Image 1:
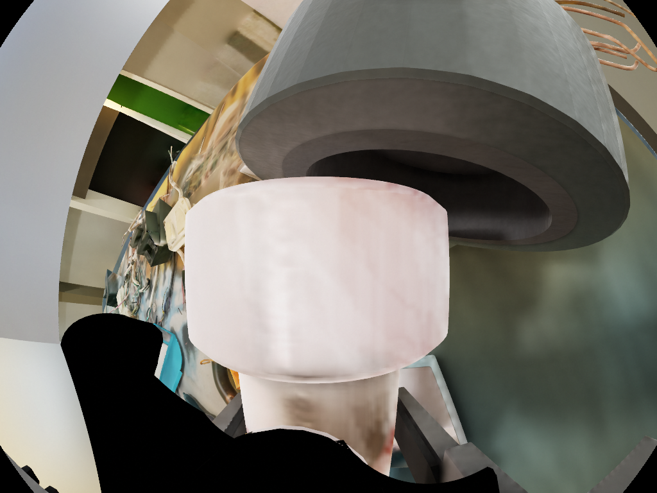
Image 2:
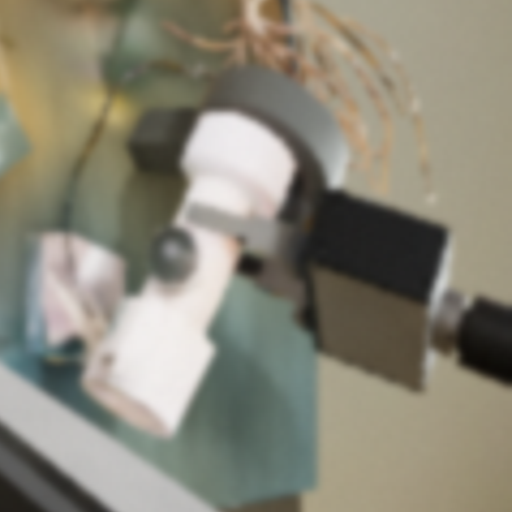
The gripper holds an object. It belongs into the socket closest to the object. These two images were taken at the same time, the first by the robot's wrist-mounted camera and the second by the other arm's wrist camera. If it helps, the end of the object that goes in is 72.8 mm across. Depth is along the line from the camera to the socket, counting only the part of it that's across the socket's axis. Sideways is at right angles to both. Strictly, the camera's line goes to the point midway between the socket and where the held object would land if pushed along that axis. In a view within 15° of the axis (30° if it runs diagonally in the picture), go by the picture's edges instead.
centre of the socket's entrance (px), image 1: (426, 209)
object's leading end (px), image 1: (316, 212)
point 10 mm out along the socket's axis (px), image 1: (420, 242)
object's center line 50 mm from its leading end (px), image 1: (319, 377)
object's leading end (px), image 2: (247, 142)
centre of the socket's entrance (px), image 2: (256, 167)
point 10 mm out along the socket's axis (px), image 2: (250, 178)
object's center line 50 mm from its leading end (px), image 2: (219, 210)
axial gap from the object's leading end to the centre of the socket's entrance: 8.5 mm
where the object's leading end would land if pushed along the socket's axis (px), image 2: (252, 133)
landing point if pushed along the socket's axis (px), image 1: (323, 184)
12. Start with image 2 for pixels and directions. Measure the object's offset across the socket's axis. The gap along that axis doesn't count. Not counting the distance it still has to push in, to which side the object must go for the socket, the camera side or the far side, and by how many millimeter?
To the far side, 28.8 mm.
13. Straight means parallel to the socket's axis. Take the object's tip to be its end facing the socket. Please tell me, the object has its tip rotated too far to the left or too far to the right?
Too far to the left.
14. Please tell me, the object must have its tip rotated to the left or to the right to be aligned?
To the right.
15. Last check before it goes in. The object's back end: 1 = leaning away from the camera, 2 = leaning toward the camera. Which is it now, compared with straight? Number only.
1
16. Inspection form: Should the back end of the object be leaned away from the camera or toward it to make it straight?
The back end should be leaned 13.3° toward the camera.
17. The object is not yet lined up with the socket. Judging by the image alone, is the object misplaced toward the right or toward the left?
Toward the left
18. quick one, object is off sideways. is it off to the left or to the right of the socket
to the left
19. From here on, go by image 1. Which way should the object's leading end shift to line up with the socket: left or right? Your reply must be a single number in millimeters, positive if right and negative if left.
31.7
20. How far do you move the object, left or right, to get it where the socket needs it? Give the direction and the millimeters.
31.7 mm right
